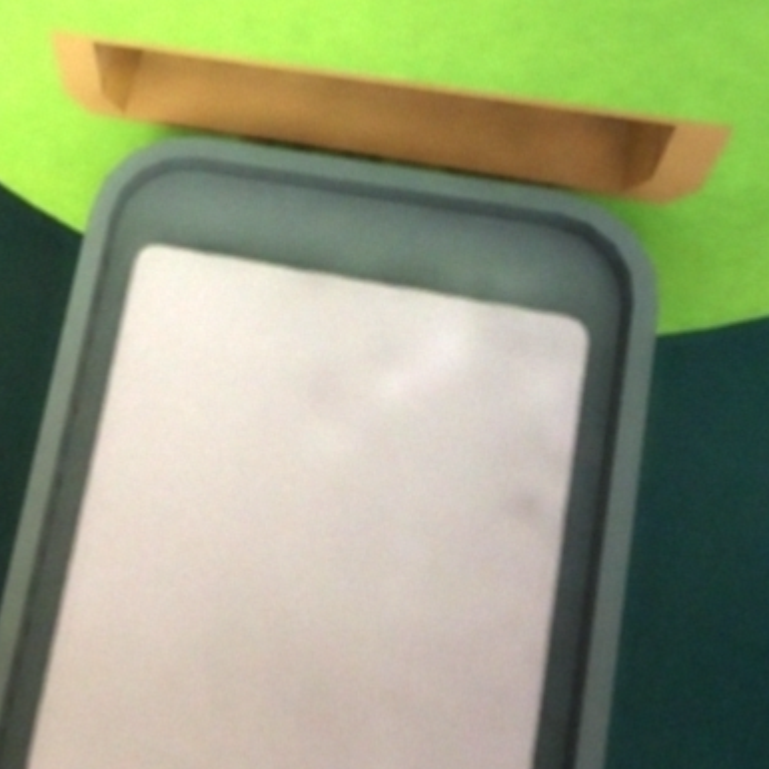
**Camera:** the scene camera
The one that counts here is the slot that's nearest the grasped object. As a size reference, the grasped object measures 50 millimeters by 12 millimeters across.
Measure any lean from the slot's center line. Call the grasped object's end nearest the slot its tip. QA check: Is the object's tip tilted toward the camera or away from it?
The tip is tilted 10° toward the camera.
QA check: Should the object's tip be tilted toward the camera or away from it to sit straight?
The tip should be tilted 10° away from the camera.
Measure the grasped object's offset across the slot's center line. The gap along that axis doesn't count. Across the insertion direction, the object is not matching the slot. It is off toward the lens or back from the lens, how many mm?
Back from the lens, 5.0 mm.
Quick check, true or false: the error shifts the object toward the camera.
False
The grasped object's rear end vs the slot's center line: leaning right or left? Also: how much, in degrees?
1 deg right
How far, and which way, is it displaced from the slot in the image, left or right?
2.0 mm right
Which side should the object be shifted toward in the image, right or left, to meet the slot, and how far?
Left, 2.0 mm
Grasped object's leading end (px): x=372, y=182
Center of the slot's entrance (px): x=363, y=117
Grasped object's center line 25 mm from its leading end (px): x=327, y=438
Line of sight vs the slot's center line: 60 deg
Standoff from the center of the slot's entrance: 3.9 mm
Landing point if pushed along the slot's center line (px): x=379, y=147
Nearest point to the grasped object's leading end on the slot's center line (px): x=355, y=153
